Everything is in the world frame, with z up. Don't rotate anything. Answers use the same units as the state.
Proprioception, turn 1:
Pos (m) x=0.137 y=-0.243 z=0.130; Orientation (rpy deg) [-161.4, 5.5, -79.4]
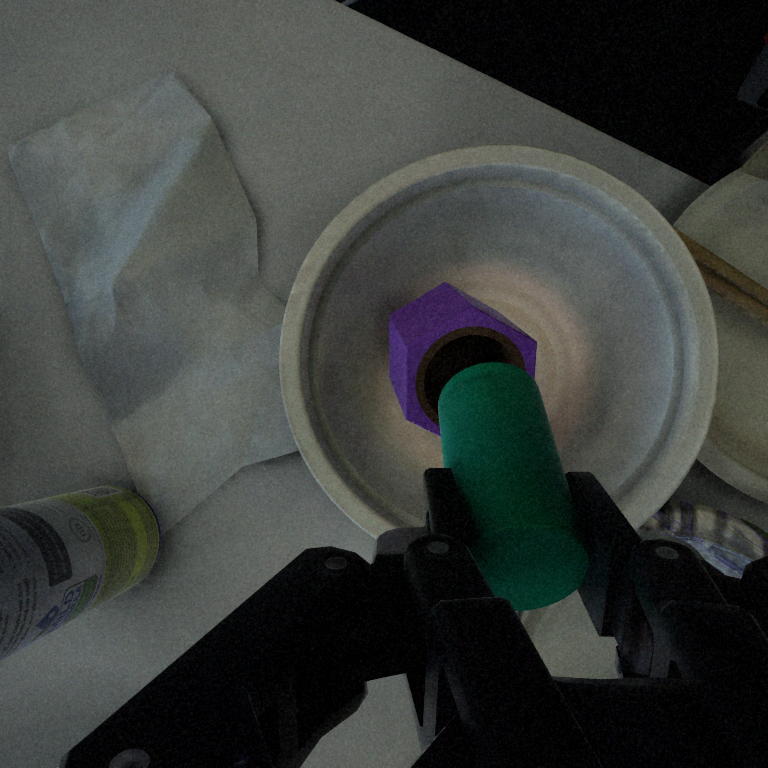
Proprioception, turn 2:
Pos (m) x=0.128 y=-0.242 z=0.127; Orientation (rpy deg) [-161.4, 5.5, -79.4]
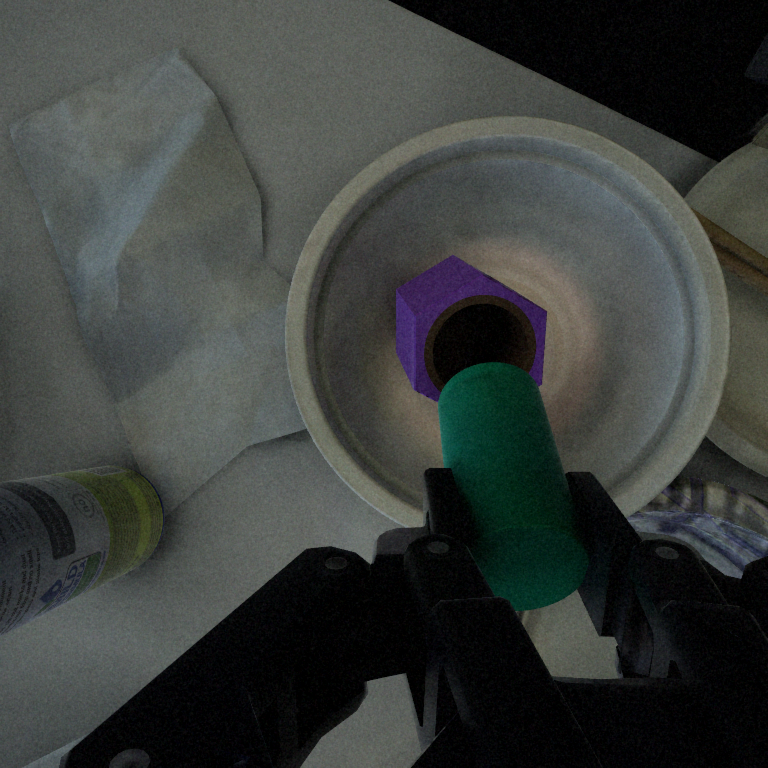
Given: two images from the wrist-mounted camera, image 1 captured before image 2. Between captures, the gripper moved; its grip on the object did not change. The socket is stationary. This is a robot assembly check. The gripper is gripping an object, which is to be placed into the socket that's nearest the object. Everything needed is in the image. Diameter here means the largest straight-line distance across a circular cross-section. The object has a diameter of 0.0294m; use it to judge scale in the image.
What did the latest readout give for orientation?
[-161.4, 5.5, -79.4]
